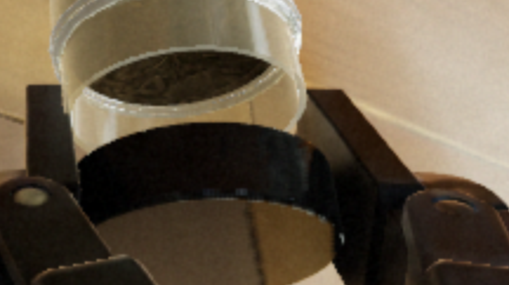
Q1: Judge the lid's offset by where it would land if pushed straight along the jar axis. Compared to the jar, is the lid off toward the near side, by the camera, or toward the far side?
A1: Toward the far side, 11.2 mm.
